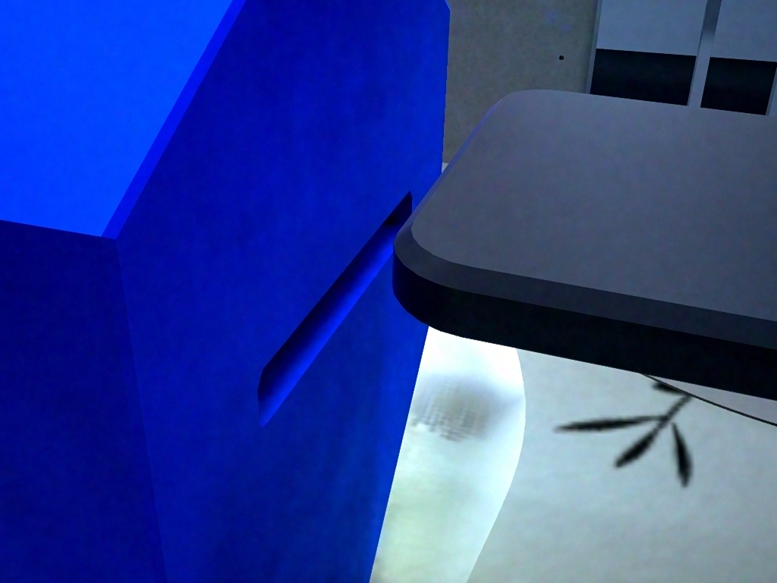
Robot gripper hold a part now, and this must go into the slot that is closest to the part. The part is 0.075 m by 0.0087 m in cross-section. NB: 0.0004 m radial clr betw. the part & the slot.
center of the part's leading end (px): [450, 174]
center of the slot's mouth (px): [351, 285]
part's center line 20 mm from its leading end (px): [586, 195]
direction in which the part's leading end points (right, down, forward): [-0.95, -0.18, 0.25]
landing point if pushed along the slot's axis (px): [333, 159]
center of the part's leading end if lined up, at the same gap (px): [453, 302]
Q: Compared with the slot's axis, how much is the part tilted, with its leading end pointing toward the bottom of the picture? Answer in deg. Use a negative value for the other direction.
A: -1
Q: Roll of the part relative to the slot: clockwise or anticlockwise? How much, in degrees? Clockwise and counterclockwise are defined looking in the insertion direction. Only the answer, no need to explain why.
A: 1° anticlockwise
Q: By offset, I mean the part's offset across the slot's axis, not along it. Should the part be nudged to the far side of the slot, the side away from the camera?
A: Yes
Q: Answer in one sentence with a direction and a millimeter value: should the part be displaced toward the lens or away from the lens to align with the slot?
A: It should be displaced 18 mm away from the lens.
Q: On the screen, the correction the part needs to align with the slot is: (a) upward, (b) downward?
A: (b) downward
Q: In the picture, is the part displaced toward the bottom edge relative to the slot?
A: No
